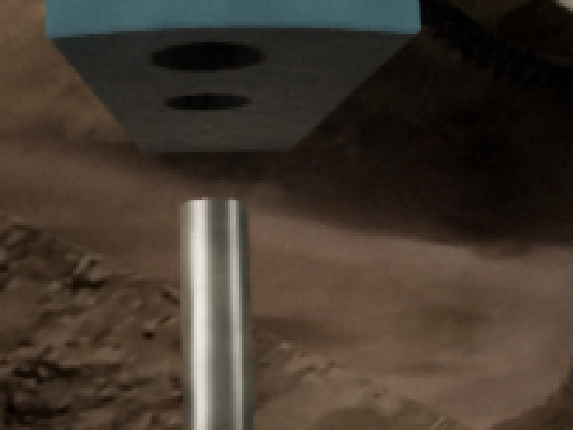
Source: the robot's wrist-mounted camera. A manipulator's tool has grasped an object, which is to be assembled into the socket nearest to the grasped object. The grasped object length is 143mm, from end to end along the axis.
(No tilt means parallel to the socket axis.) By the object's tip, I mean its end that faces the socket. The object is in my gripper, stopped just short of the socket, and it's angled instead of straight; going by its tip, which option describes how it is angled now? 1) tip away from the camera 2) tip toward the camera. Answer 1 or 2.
1
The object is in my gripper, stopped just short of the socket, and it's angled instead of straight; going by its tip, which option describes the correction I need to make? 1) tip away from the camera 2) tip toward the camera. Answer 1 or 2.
2
